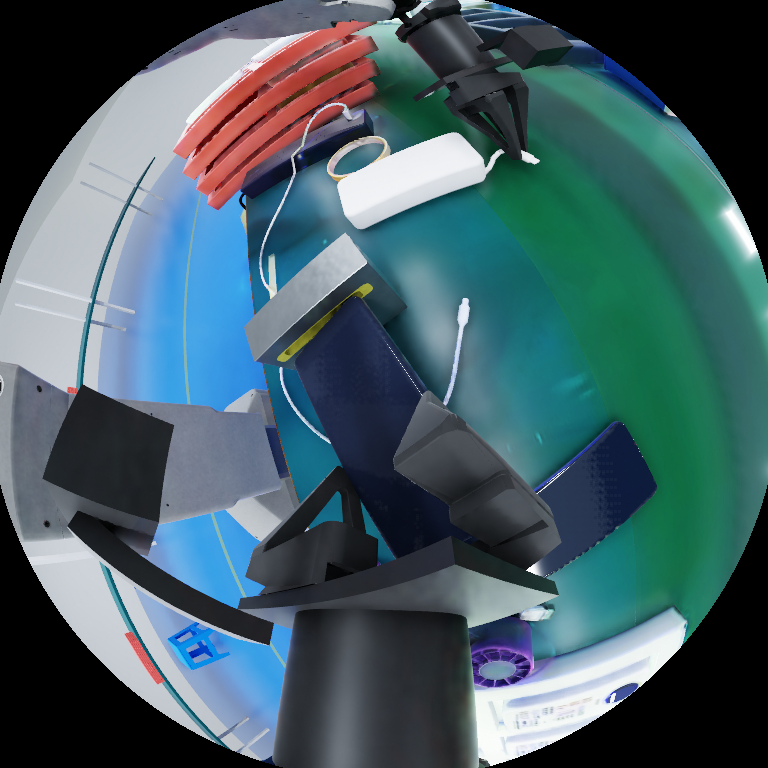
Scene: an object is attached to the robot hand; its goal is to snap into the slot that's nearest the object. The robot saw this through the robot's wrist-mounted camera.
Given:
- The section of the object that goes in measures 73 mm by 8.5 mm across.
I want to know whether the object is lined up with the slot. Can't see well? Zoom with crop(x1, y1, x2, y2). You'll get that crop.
crop(180, 260, 610, 690)
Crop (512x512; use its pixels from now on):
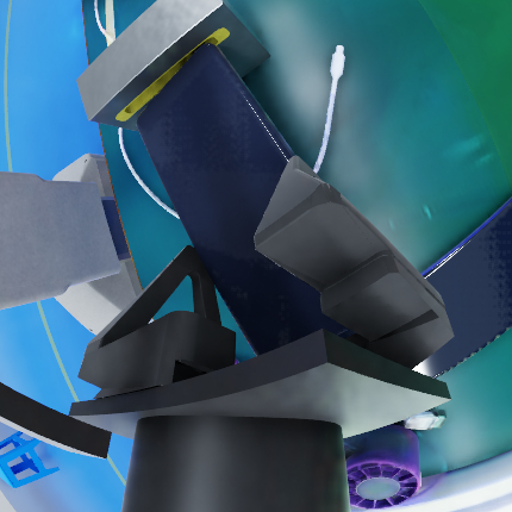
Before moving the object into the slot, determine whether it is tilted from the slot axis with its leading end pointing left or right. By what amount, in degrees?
left, 2°
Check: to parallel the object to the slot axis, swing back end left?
yes
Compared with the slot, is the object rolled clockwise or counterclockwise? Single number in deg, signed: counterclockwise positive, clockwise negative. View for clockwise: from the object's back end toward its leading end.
+7
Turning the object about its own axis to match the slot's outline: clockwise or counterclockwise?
clockwise
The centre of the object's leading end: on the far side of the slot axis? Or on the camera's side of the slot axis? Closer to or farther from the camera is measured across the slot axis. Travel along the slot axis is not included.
far side
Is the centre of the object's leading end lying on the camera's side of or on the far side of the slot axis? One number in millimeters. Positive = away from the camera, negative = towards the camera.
+2.9
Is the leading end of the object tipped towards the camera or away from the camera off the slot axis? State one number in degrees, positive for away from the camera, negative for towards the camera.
+6
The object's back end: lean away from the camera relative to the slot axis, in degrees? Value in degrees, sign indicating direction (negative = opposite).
-6
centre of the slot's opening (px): (168, 77)
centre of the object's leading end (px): (171, 82)
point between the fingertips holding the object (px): (244, 214)
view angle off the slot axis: 56°
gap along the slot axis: 2.7 mm
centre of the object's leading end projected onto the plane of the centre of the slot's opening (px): (169, 79)
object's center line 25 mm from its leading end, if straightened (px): (187, 115)
